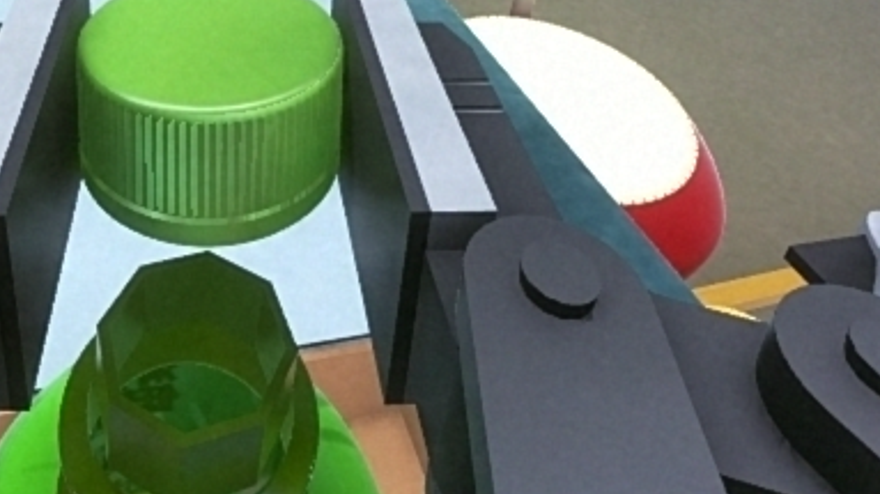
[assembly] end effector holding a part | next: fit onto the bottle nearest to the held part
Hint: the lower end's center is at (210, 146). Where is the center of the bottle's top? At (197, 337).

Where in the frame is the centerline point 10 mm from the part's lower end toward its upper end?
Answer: (210, 74)

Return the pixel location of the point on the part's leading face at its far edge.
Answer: (218, 71)

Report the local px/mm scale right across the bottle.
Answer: 8.1

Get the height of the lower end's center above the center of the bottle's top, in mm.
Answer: 24.2

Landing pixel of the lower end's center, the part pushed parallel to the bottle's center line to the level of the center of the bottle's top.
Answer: (198, 287)

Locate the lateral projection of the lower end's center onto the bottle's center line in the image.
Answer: (210, 192)

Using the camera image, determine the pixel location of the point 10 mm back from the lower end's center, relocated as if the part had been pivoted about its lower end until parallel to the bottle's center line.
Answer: (216, 78)

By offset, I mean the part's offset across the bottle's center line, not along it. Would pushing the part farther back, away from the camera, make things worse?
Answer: Yes

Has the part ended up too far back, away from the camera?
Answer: Yes

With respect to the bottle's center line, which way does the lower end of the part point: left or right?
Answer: Right

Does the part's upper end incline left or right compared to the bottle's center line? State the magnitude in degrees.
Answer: 4° left

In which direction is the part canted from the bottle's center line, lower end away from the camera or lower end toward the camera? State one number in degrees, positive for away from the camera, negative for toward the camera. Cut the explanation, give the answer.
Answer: -5

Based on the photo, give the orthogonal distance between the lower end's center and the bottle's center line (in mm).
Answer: 6.8
